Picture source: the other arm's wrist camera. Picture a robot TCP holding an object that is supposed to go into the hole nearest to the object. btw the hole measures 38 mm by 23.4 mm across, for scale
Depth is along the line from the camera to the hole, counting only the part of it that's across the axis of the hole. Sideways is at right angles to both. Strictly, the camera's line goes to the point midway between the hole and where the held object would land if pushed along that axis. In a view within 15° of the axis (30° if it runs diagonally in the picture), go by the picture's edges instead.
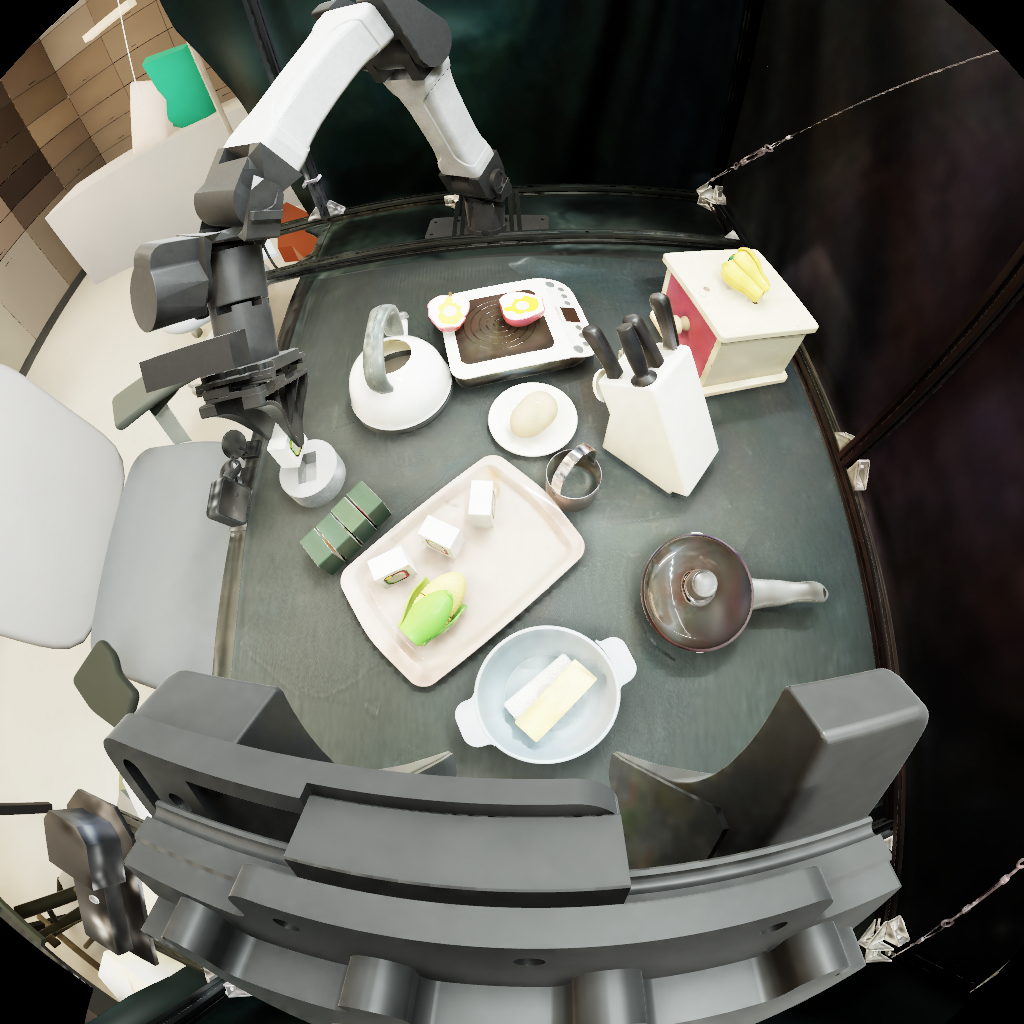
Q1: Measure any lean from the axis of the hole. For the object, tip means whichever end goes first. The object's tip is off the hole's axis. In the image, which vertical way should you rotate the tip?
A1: Up

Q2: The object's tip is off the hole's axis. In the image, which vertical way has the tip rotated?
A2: Down
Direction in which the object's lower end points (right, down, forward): [0.05, 0.44, 0.90]
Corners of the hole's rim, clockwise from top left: (298, 455), (316, 450), (316, 479), (298, 484)
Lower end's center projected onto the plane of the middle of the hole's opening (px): (307, 466)

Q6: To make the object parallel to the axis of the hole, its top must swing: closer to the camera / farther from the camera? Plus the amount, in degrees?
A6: Closer, 3°
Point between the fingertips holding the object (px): (292, 446)
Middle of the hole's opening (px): (307, 467)

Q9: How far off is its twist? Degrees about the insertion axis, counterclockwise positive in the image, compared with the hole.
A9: -14

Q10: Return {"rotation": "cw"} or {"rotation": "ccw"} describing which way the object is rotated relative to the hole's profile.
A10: {"rotation": "cw"}
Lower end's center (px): (295, 453)
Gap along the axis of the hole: 31.1 mm
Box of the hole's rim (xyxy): [298, 450, 316, 484]
